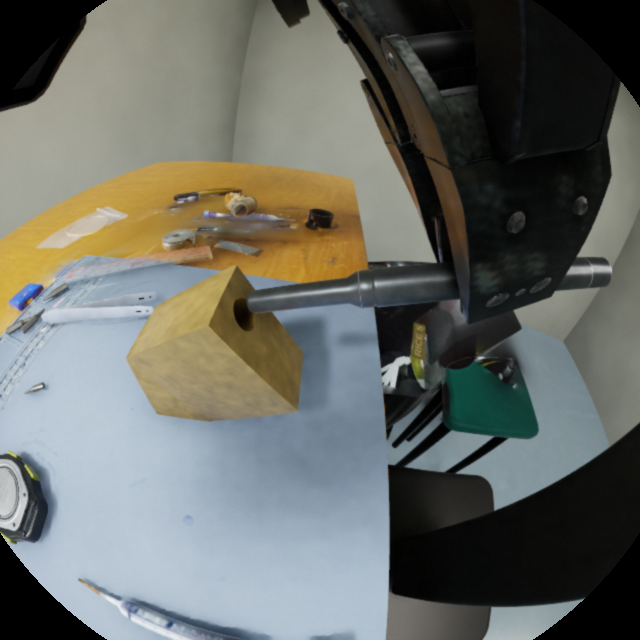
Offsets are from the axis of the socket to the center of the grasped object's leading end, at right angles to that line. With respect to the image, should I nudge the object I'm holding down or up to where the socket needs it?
down
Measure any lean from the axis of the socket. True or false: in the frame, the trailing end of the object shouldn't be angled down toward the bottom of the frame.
True
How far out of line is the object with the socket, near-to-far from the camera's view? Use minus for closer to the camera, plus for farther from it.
-3 mm
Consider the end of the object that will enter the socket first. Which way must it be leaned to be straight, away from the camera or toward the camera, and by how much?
Away from the camera, 5.8°
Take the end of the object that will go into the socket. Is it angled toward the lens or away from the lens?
Toward the lens
